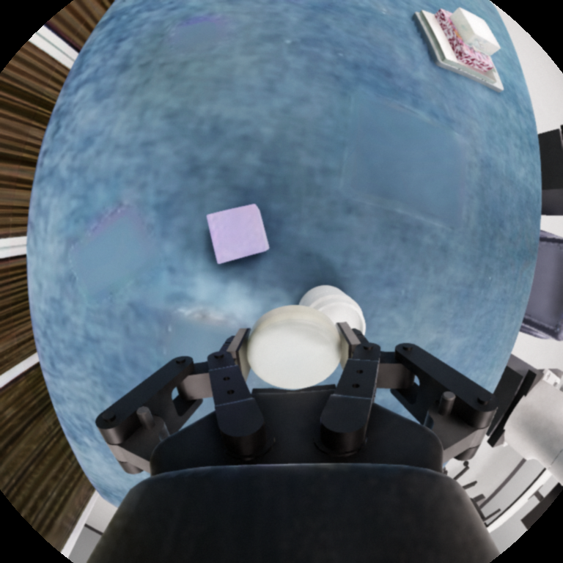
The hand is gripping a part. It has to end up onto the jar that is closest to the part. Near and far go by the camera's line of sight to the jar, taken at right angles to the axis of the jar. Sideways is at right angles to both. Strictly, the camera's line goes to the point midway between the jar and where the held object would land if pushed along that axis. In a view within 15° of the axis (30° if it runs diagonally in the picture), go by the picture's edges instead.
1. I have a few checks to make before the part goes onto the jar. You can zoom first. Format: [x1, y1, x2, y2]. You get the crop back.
[170, 230, 410, 470]
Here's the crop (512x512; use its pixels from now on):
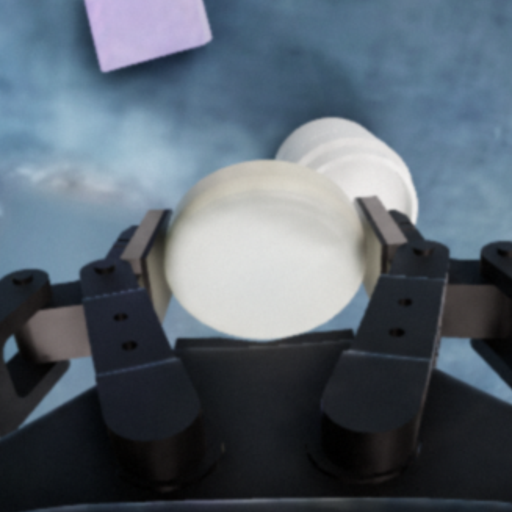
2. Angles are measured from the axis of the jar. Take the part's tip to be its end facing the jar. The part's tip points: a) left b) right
b
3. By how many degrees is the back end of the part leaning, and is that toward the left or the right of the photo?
7°, toward the left.
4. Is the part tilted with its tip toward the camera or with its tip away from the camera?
It's tilted 10° with its tip toward the camera.
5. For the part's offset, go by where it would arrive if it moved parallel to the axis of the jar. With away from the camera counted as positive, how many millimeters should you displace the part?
14.2 mm
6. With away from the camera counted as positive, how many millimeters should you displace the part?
14.2 mm
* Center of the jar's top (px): (356, 217)
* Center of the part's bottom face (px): (264, 244)
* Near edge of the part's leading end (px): (225, 166)
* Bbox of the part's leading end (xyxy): [167, 159, 360, 313]
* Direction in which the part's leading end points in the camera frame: [0.02, -0.38, 0.93]
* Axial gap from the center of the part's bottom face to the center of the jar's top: 23.2 mm
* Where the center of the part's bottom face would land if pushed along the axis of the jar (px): (259, 213)
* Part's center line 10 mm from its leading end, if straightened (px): (267, 261)
